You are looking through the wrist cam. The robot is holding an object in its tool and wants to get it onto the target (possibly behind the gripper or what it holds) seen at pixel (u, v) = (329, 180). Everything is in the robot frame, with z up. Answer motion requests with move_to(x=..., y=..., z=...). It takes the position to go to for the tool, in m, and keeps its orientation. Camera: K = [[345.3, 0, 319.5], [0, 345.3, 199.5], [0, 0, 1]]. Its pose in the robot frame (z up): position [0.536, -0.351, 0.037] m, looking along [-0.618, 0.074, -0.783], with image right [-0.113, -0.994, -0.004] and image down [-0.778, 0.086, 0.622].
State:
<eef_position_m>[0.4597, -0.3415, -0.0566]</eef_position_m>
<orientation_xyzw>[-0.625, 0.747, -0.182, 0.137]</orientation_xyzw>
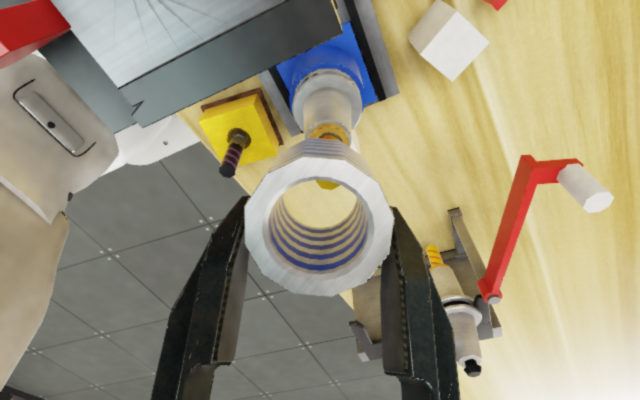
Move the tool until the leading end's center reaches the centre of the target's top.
move_to(x=0.4590, y=-0.3456, z=-0.0660)
